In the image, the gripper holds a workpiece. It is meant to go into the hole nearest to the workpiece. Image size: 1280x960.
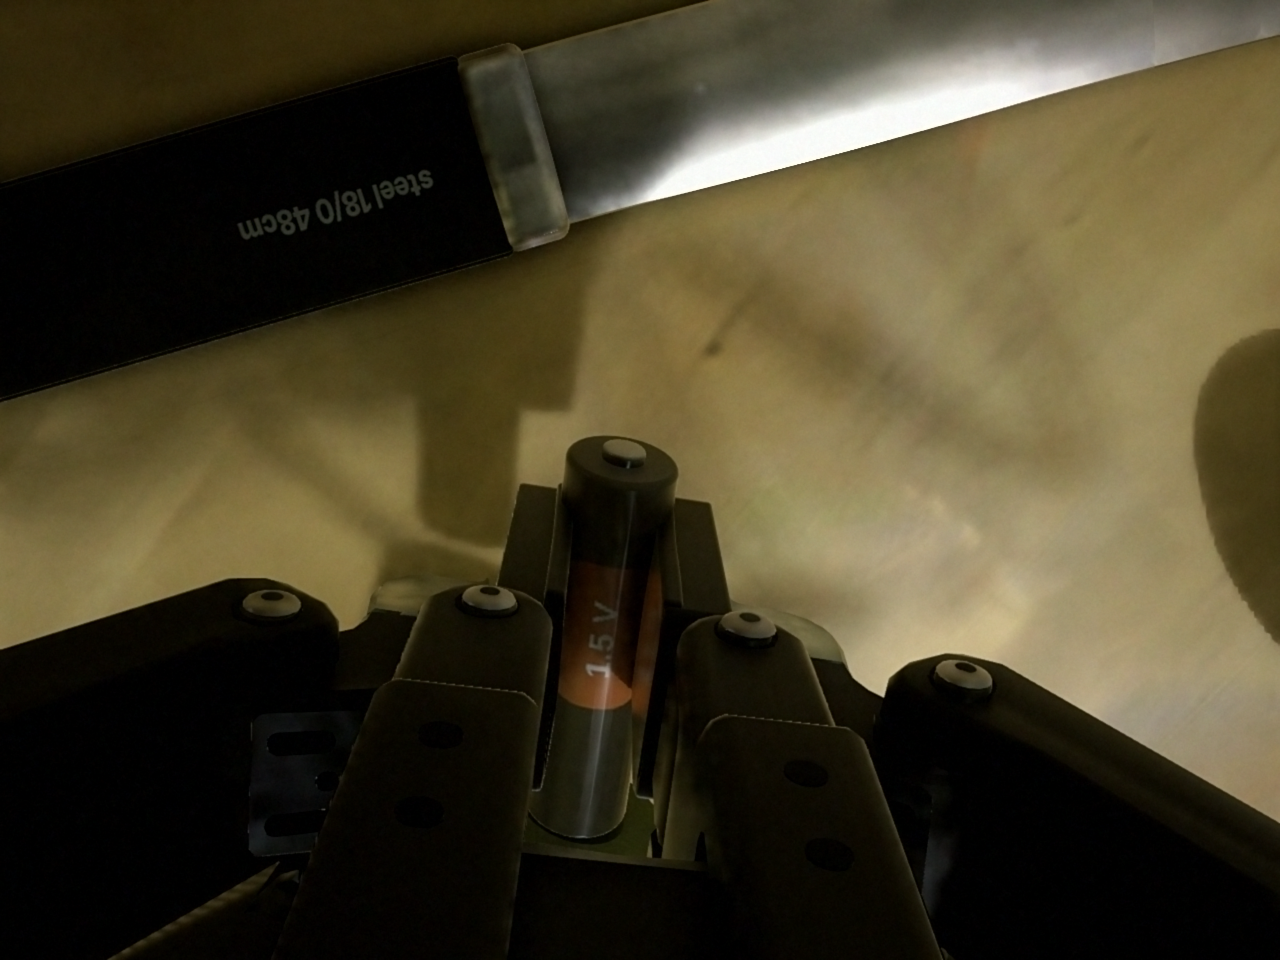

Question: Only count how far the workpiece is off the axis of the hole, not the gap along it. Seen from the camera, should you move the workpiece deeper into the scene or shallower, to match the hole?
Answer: Deeper

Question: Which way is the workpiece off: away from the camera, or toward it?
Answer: toward

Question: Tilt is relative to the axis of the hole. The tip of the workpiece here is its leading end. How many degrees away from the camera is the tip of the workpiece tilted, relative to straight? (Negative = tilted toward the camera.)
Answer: 8°

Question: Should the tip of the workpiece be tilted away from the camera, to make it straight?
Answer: No

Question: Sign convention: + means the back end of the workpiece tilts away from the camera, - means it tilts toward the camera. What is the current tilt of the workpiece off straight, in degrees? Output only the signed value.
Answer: -8

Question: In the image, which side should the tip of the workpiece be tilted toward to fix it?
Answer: Left
